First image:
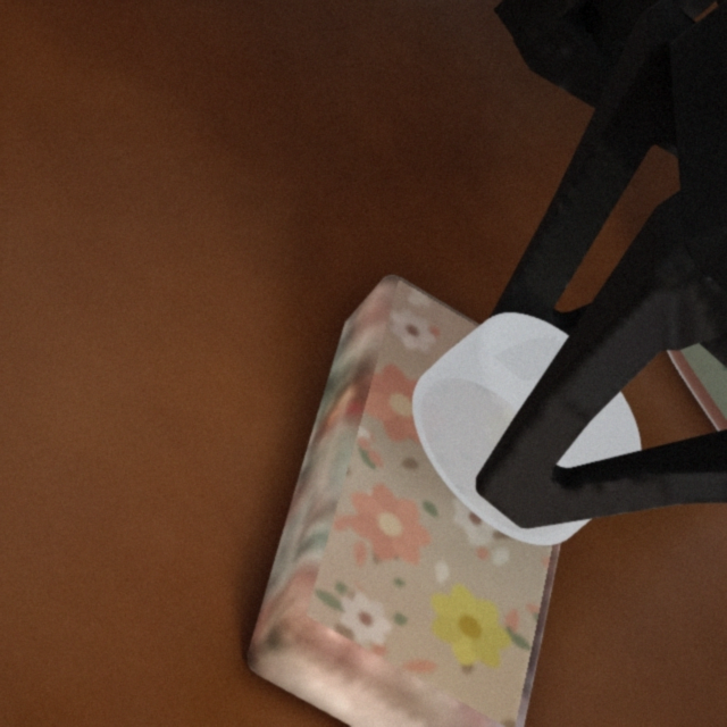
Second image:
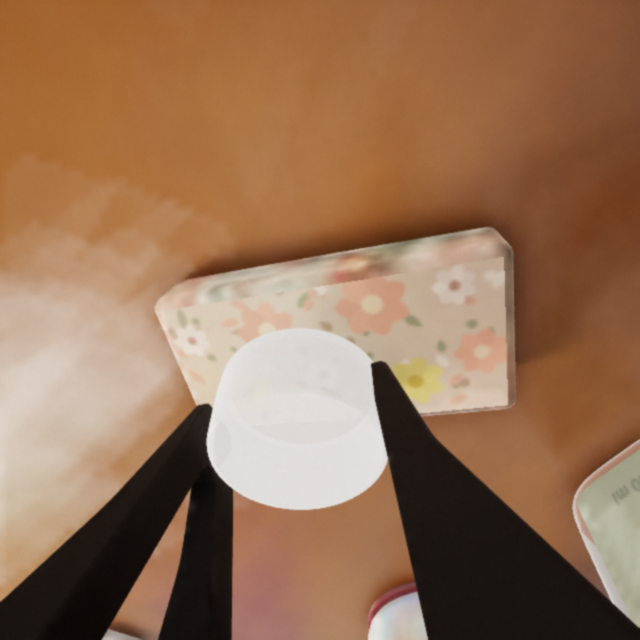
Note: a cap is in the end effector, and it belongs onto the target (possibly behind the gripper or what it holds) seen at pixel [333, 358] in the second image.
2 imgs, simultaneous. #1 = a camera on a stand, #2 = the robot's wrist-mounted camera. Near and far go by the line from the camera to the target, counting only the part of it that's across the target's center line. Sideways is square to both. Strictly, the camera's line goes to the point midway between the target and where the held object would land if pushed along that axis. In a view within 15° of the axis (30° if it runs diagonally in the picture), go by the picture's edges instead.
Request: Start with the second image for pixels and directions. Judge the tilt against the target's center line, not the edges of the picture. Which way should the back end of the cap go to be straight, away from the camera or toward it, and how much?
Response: Toward the camera, 3 degrees.
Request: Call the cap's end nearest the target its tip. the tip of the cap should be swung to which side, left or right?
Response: right
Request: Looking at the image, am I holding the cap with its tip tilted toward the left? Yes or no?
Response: Yes
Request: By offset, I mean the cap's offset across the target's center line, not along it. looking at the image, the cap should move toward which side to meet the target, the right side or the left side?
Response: the right side
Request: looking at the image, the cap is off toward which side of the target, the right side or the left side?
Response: the left side
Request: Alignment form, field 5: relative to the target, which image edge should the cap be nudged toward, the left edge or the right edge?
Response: Right edge
